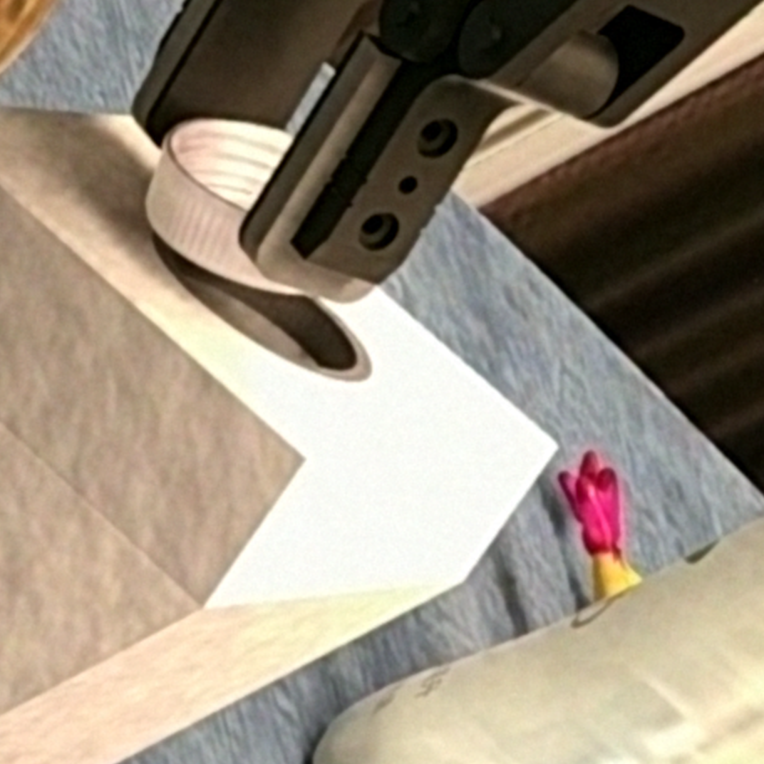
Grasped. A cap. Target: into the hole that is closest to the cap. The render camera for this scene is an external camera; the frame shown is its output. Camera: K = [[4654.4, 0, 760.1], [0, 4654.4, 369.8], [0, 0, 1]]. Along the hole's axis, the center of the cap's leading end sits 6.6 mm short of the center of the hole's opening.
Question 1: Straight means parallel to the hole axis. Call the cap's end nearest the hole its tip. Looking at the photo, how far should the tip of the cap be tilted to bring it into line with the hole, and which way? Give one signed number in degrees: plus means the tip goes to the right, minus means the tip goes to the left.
-13°

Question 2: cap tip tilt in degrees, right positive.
13

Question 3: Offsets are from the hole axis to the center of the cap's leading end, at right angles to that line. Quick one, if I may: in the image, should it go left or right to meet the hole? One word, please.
right

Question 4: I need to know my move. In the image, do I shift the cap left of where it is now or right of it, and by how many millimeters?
Right of it, 6.9 mm

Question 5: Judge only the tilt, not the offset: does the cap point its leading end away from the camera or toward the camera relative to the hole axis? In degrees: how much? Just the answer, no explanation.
Away, 8°

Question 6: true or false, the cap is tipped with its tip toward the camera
false
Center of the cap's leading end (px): [247, 241]
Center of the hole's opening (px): [263, 302]
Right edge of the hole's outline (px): [356, 365]
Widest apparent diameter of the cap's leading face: 219 px
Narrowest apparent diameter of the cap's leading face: 89 px
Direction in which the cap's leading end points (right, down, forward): [-0.36, 0.85, 0.39]
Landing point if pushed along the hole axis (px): [223, 276]
